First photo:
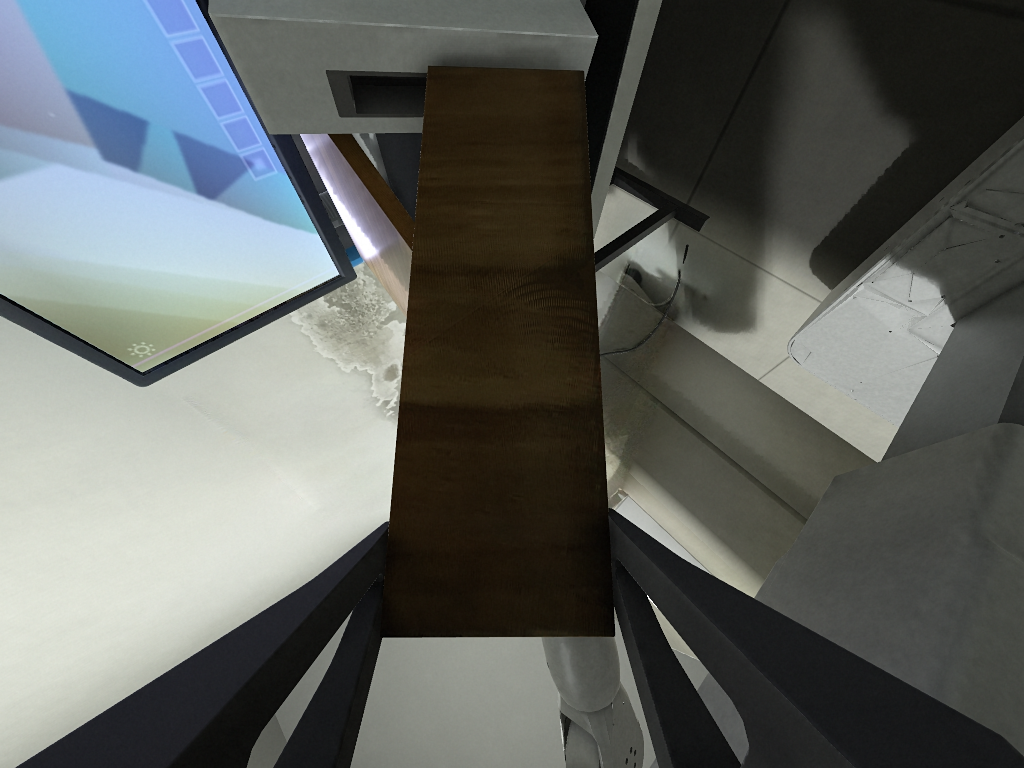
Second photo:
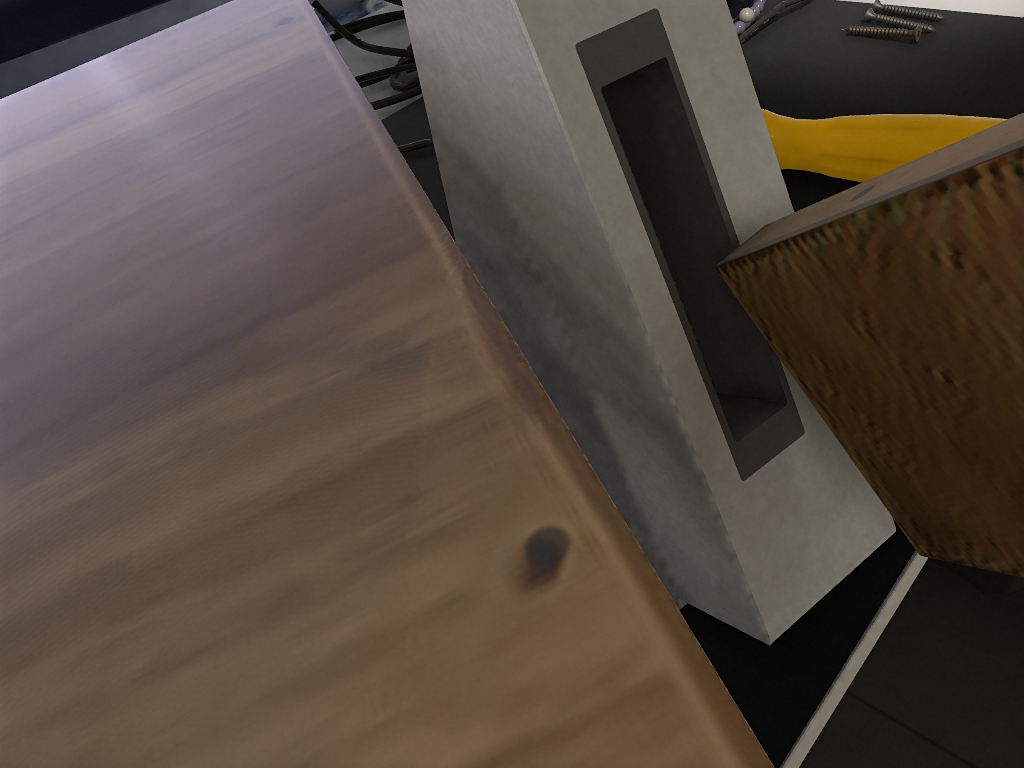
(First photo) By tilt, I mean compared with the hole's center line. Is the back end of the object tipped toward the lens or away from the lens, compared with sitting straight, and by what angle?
Away from the lens, 2°

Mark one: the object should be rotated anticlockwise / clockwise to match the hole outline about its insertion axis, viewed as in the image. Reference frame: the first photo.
clockwise

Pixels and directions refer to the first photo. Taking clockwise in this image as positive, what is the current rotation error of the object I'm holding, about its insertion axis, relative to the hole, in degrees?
-8°

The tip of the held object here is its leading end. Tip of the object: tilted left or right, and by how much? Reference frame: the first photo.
Right by 15°

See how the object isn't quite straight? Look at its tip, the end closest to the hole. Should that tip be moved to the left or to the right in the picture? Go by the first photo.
Left

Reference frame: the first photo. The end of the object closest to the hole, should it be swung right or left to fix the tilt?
It should be swung left.

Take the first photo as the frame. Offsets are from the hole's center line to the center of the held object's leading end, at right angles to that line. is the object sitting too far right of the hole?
yes
